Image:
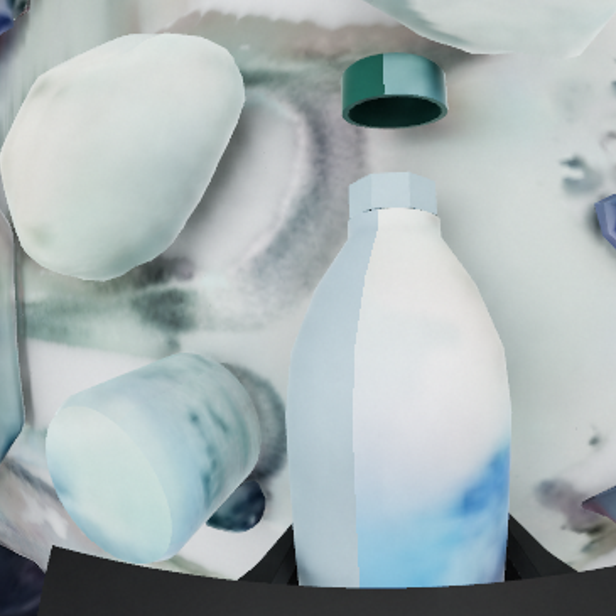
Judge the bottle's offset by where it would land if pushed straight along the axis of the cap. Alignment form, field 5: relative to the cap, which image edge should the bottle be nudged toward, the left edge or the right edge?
Right edge

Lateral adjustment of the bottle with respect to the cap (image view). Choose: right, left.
Right

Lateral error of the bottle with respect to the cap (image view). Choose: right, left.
Left

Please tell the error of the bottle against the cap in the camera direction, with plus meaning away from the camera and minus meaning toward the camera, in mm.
+3.0 mm

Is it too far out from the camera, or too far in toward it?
Too far out from the camera, 3.0 mm.

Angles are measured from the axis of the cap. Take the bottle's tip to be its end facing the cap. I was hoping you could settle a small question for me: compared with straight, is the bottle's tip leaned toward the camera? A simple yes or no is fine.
No

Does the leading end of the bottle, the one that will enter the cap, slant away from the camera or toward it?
away
